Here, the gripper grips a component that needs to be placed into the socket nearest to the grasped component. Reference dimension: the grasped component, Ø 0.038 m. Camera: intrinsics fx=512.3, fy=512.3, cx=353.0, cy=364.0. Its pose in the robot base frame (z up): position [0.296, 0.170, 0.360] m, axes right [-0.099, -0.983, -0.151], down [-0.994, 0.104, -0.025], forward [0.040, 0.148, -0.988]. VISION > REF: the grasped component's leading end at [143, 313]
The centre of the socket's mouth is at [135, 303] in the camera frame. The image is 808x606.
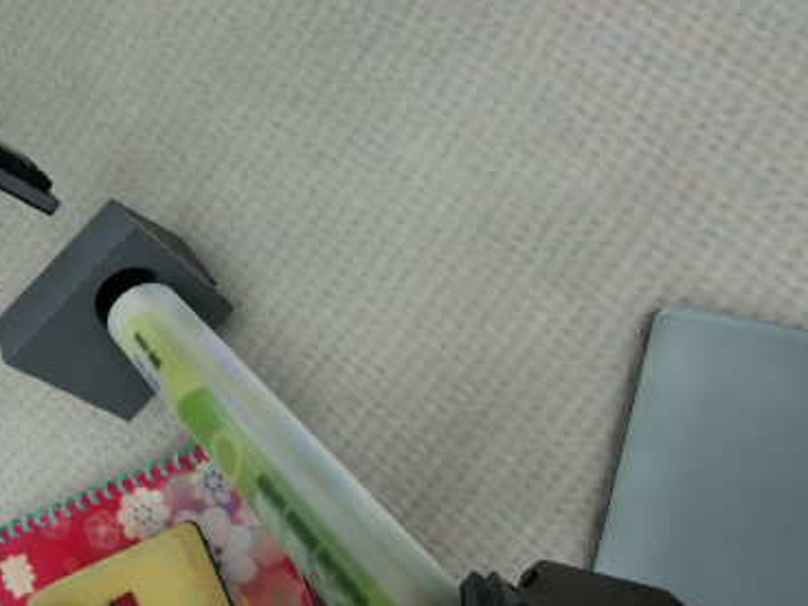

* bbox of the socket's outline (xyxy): [95, 267, 173, 336]
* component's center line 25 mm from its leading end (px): [167, 341]
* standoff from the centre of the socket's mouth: 4.3 mm
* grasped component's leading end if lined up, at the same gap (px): [138, 306]
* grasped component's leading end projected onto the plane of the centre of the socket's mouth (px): [141, 310]
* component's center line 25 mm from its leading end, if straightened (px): [158, 335]
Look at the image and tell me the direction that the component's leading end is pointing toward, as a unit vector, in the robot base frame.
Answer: [0.67, 0.66, -0.34]
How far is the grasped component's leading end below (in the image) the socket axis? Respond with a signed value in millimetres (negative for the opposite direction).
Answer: +4.6
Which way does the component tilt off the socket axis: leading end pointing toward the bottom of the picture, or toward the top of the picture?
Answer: up
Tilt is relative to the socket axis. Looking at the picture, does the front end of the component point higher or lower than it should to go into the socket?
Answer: higher
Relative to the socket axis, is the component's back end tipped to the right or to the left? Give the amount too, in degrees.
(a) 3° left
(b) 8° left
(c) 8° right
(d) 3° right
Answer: c
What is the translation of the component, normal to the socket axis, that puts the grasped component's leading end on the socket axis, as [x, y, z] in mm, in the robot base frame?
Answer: [3.2, 0.3, 3.6]
